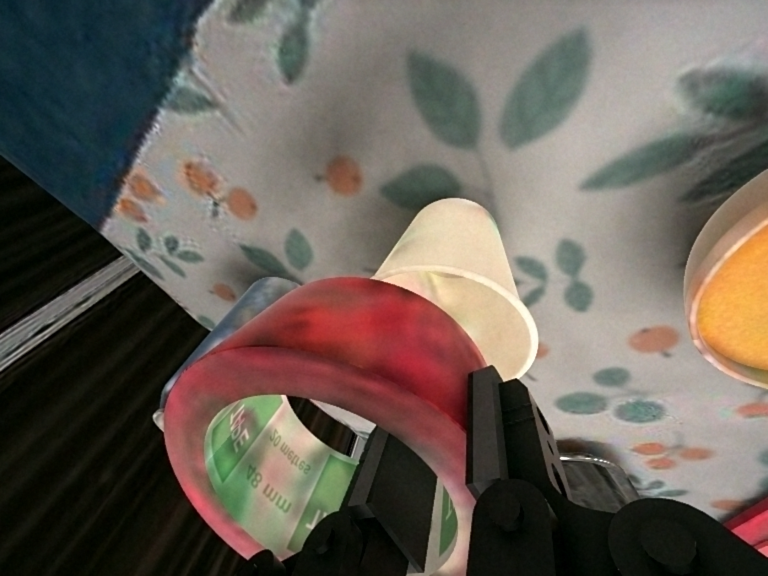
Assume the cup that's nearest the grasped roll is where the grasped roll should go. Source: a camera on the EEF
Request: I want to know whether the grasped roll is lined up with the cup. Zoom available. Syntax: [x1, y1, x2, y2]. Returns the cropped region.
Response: [160, 116, 620, 576]
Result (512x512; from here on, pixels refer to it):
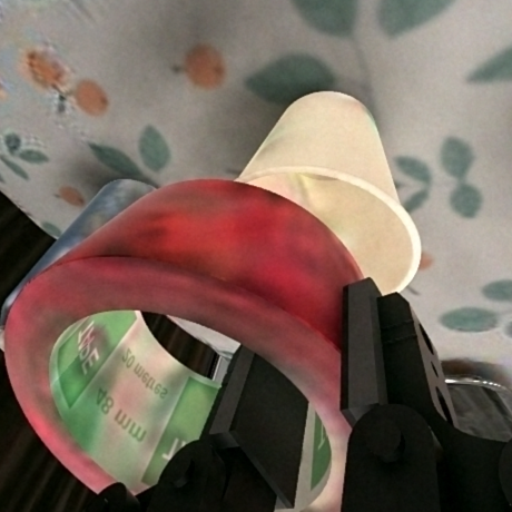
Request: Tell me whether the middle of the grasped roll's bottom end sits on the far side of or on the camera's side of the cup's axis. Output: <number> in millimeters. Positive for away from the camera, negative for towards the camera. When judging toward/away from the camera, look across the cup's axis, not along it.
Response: 21.3
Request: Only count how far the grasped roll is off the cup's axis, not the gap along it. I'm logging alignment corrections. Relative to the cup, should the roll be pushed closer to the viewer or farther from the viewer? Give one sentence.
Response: It should be pushed closer to the viewer.
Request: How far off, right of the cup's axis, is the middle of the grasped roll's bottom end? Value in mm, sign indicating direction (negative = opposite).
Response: -22.4
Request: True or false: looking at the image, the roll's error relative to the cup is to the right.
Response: False
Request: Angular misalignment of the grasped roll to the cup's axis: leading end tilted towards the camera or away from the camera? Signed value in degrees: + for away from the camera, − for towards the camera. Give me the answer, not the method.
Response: 18
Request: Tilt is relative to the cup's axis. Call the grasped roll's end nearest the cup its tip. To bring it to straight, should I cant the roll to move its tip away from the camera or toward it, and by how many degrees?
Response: Tip toward the camera, 18°
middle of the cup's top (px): (305, 253)
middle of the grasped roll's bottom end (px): (227, 311)
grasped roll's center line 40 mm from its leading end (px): (184, 407)
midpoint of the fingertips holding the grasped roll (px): (326, 341)
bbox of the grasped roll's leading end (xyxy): [103, 179, 374, 413]
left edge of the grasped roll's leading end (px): (102, 269)
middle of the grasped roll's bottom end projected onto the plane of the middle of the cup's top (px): (241, 270)
